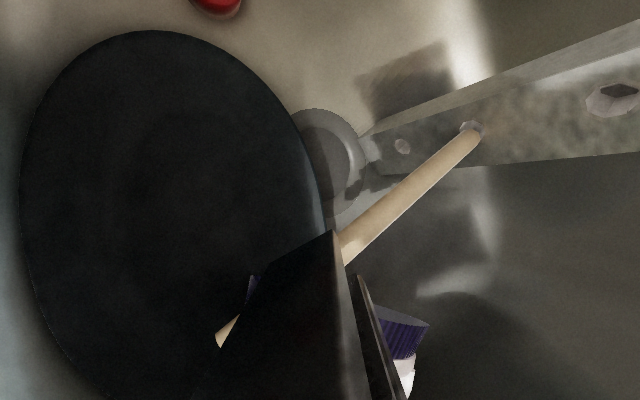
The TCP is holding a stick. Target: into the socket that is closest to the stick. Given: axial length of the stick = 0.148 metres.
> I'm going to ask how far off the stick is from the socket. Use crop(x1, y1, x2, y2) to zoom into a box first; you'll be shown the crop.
crop(400, 110, 500, 210)
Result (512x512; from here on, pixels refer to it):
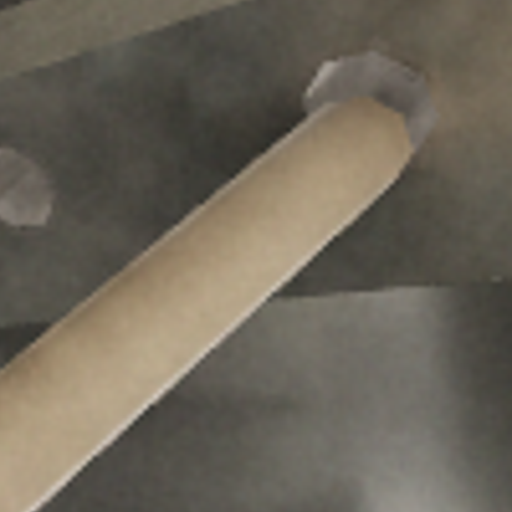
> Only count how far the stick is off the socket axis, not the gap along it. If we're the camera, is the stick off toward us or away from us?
away from us
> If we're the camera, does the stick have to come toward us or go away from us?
toward us
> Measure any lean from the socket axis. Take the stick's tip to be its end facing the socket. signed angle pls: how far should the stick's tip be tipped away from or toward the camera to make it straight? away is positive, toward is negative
-5.7°
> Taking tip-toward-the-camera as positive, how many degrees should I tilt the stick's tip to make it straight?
5.7 degrees
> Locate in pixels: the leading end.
(357, 144)
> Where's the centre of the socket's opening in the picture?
(368, 109)
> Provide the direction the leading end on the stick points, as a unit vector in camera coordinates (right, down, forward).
[0.74, -0.53, 0.42]
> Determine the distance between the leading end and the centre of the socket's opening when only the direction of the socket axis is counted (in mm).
1.8 mm
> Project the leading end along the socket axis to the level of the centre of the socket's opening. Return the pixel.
(365, 135)
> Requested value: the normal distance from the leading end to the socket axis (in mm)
3.1 mm
